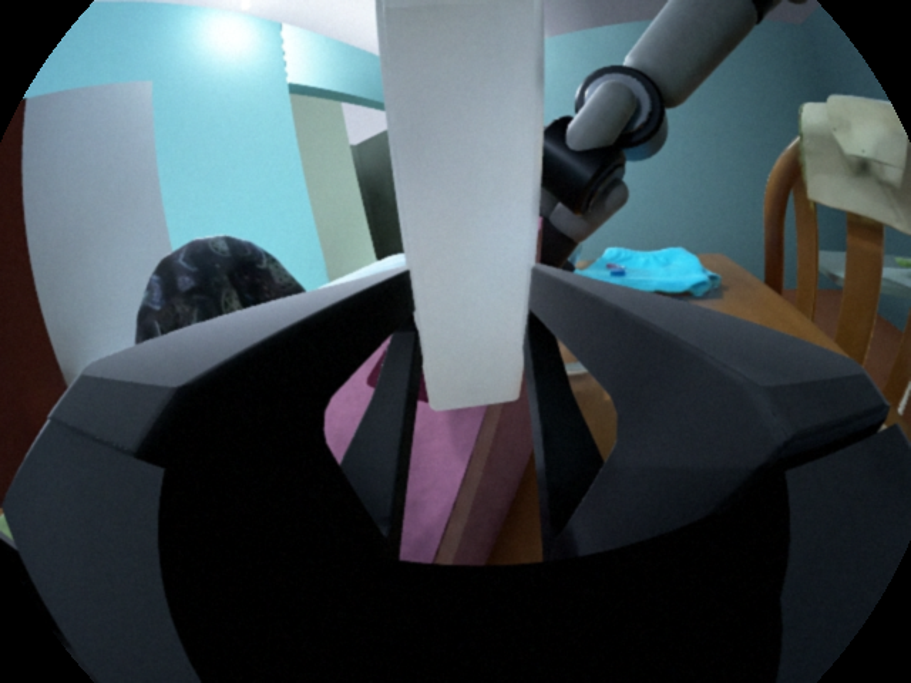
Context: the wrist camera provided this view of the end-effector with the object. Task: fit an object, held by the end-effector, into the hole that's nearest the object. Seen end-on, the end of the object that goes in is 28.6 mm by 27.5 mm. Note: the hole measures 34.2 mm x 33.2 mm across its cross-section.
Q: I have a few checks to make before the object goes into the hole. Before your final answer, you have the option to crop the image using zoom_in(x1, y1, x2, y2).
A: zoom_in(250, 0, 810, 560)
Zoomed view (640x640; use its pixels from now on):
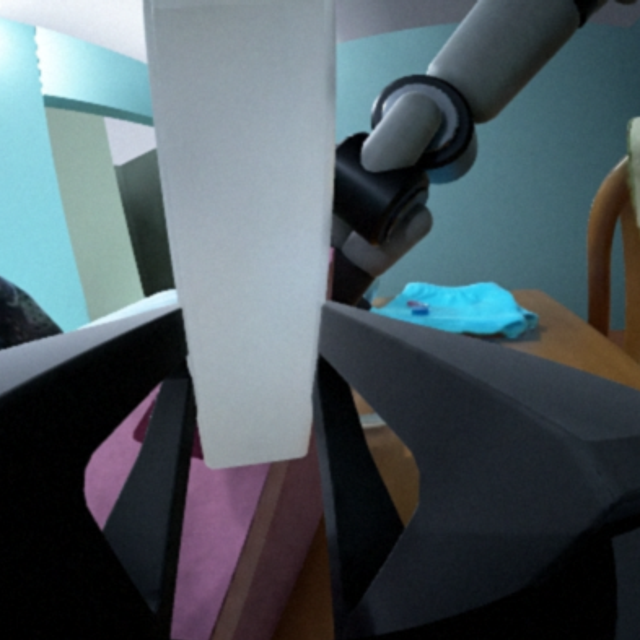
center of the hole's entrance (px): (198, 411)
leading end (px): (249, 426)
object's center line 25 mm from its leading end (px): (246, 356)
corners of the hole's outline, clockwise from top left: (173, 368), (264, 383), (232, 467), (127, 441)
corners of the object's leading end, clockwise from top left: (197, 399), (284, 387), (310, 457), (206, 473)
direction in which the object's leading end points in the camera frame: [0.05, 0.74, 0.67]
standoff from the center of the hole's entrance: 4 mm
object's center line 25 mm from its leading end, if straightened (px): (244, 358)
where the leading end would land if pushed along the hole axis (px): (249, 434)
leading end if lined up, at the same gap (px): (197, 403)
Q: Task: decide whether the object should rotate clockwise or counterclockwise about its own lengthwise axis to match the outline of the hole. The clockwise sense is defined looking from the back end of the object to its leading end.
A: clockwise
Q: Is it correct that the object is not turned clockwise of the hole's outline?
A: Yes
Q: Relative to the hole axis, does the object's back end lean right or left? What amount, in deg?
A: right, 1°
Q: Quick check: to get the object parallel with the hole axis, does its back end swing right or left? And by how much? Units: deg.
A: left, 1°
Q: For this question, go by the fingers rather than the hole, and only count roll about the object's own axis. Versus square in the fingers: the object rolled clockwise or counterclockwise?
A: counterclockwise
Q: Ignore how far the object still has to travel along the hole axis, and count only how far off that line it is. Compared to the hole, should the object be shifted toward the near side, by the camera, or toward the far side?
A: Toward the far side, 12 mm.
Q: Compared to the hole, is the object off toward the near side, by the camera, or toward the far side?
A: Toward the near side, 12 mm.
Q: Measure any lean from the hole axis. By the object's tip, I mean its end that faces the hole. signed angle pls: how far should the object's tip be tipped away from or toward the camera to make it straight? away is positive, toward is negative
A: +2°
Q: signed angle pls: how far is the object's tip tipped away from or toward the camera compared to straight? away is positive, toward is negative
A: -2°
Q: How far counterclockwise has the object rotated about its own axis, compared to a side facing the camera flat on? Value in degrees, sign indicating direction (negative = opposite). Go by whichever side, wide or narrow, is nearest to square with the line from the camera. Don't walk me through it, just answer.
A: 8
